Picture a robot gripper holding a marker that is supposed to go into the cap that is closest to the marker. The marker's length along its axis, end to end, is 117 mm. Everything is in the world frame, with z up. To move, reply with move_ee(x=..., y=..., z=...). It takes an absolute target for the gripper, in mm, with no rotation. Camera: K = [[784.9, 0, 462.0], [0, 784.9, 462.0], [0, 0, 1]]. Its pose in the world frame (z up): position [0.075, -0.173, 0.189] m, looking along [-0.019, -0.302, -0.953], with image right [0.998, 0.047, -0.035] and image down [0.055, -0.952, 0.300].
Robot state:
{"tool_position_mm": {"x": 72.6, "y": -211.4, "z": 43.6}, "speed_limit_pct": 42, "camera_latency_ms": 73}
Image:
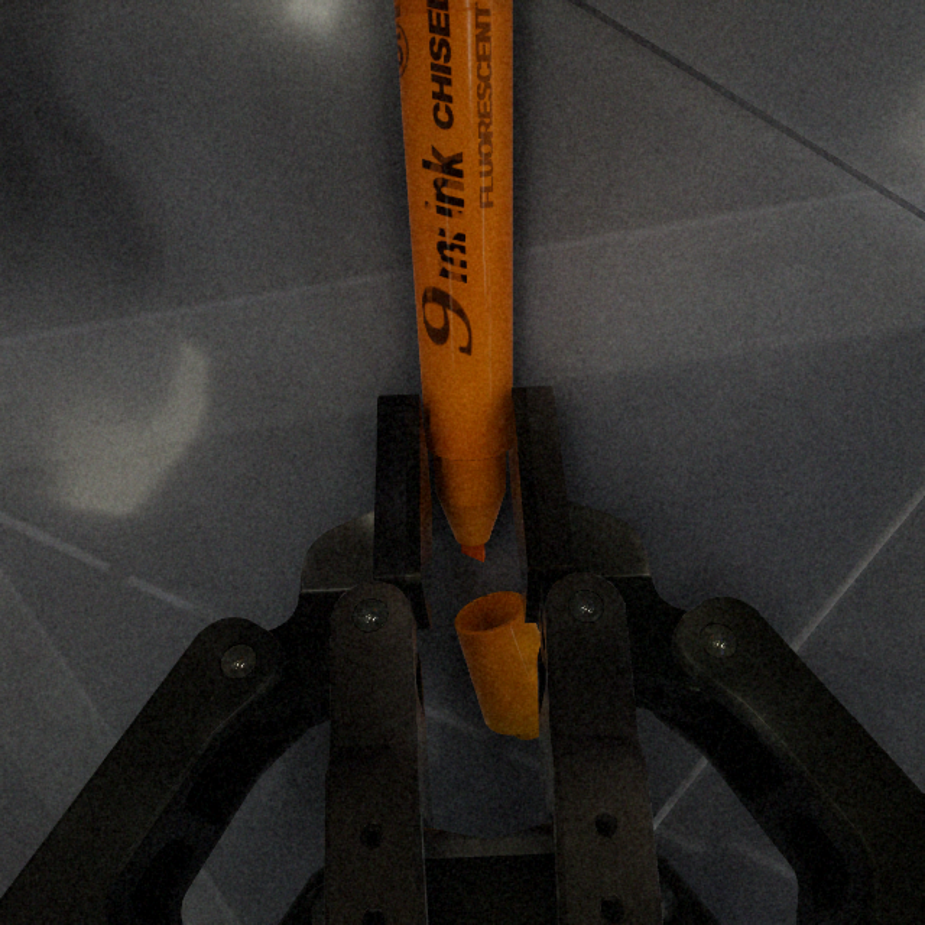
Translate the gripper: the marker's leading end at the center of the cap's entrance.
move_ee(x=76.2, y=-222.5, z=45.0)

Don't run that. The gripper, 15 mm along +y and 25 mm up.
move_ee(x=72.6, y=-196.4, z=68.6)
